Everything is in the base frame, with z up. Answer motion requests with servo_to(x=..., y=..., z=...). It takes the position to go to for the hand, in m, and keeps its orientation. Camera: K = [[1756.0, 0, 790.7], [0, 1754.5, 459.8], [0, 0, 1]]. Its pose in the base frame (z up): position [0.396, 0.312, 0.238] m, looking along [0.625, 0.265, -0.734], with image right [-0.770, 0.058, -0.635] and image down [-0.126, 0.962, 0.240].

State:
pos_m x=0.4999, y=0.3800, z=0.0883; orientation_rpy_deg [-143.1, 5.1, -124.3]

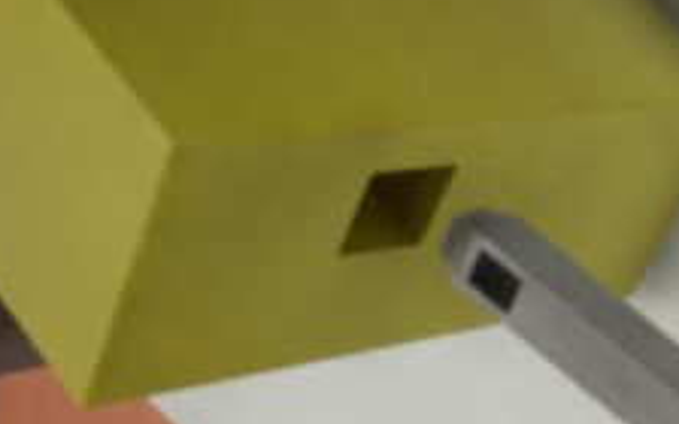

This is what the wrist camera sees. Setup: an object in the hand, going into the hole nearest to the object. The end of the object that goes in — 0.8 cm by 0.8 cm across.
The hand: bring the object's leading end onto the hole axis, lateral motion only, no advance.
servo_to(x=0.5057, y=0.3871, z=0.0848)
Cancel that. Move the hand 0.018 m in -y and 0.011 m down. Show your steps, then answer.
Now at x=0.4999, y=0.3800, z=0.0883
Move by x=0.0000, y=-0.0180, z=-0.0110
x: 0.4999 + 0.0000 = 0.4999
y: 0.3800 - 0.0180 = 0.3620
z: 0.0883 - 0.0110 = 0.0773
So: servo_to(x=0.4999, y=0.3620, z=0.0773)
